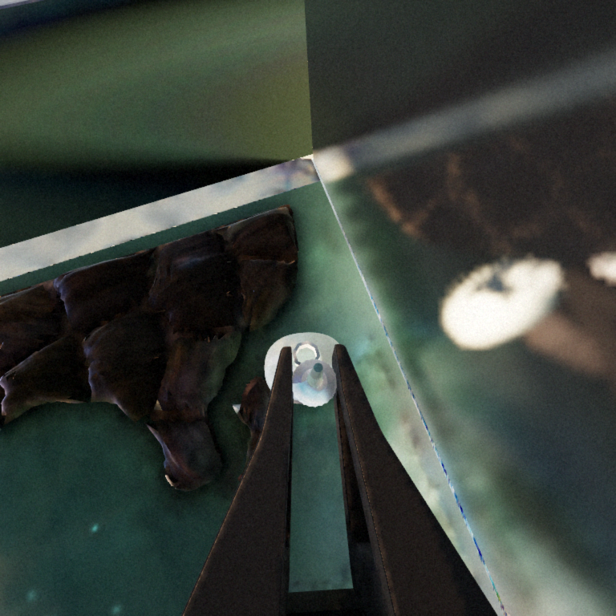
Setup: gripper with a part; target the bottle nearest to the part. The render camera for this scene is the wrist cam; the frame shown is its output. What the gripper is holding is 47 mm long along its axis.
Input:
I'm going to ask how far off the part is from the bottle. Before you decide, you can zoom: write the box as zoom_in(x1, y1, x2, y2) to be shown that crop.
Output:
zoom_in(240, 330, 390, 480)
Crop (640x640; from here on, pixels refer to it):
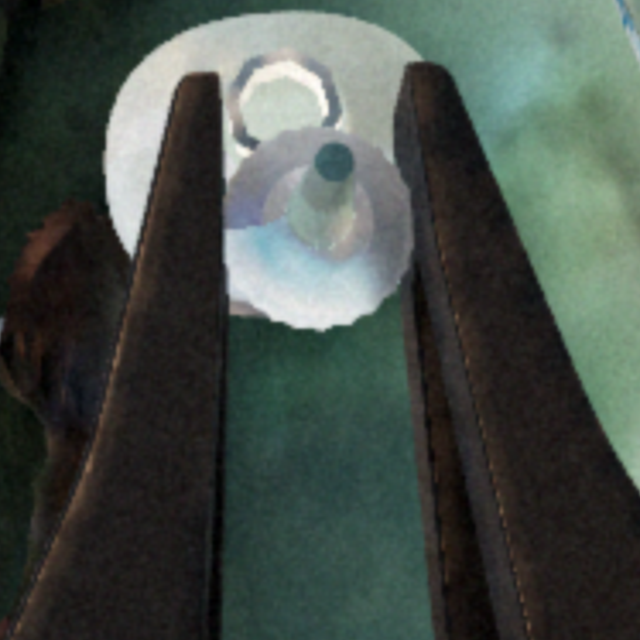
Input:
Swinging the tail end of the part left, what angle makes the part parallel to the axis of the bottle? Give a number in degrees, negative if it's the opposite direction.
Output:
0
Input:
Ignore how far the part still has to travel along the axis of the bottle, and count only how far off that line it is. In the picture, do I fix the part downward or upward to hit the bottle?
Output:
Fix it upward in the picture.
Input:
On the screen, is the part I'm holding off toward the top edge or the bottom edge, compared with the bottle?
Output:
bottom
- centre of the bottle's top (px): (283, 105)
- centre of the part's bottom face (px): (314, 233)
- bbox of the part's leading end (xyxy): [221, 141, 406, 330]
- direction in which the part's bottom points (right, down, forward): [-0.01, 0.32, 0.95]
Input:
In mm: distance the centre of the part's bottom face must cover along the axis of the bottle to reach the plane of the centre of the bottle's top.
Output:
Can't tell exactly when looking along the axis: about 8 to 23 mm. A look from the side would settle it.
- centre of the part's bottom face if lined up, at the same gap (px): (284, 68)
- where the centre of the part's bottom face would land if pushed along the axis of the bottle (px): (309, 250)
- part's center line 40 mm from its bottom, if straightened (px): (333, 174)
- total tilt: 0 degrees
